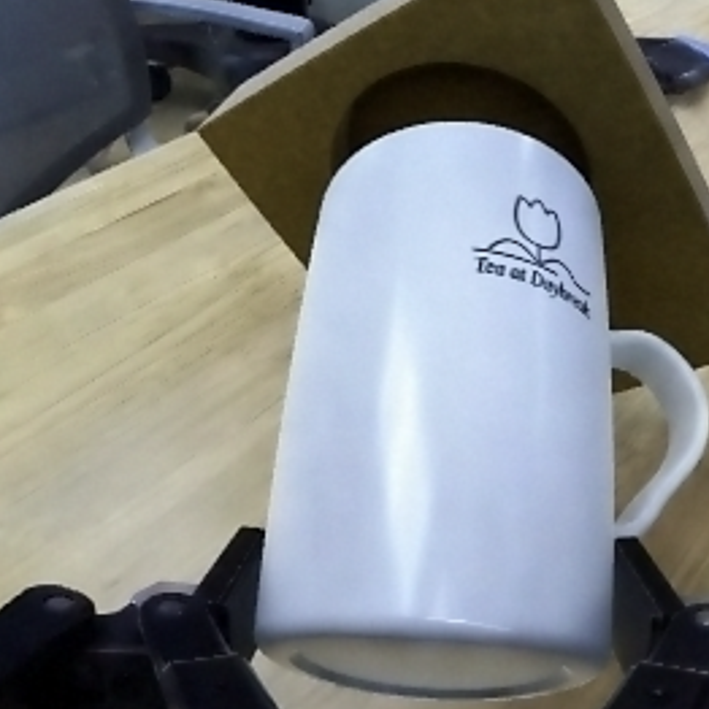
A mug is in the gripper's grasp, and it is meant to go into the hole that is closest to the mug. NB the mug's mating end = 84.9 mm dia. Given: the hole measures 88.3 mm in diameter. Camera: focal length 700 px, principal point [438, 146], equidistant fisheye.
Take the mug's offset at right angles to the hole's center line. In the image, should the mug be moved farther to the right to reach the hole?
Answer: No
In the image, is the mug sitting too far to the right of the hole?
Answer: Yes
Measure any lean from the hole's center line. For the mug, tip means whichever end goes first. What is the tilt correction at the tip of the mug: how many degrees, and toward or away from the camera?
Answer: 3° away from the camera
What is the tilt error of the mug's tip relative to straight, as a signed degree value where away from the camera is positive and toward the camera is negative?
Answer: -3°
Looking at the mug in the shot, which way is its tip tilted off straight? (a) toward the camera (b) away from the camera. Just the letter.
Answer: a
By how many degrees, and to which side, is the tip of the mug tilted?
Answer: 9° to the left
